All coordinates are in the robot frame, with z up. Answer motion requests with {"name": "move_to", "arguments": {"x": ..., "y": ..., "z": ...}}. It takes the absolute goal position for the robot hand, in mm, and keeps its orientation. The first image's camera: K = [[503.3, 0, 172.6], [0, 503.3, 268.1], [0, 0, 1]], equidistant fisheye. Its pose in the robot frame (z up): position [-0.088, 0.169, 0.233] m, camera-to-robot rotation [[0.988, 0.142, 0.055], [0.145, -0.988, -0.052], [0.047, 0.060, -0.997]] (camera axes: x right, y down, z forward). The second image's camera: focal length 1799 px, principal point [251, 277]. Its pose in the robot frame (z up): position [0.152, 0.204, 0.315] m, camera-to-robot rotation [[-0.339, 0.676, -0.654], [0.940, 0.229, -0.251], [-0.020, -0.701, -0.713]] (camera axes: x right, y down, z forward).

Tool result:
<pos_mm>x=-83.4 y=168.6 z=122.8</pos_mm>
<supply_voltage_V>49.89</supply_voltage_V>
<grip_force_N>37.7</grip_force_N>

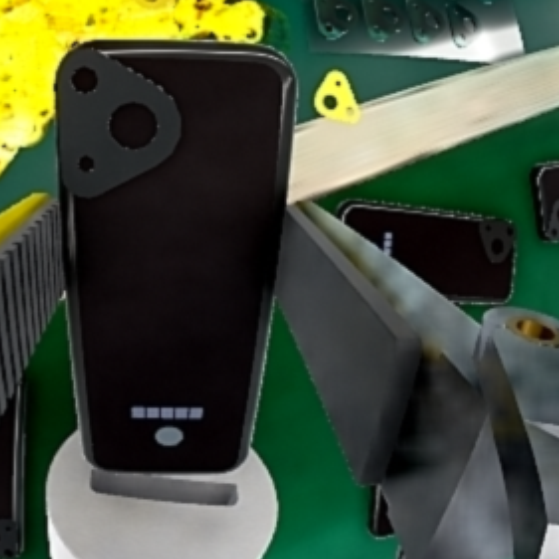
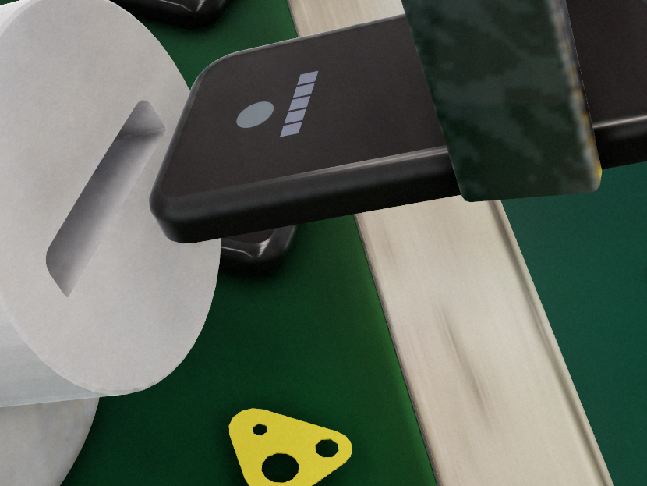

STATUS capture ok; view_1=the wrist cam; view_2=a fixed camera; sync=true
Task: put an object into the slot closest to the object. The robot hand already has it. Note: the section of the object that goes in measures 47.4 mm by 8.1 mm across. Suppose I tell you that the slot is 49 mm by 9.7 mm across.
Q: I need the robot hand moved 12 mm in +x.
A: {"name": "move_to", "arguments": {"x": -71.4, "y": 168.6, "z": 122.8}}
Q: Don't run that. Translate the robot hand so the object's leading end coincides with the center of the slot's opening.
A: {"name": "move_to", "arguments": {"x": -81.3, "y": 154.8, "z": 110.3}}
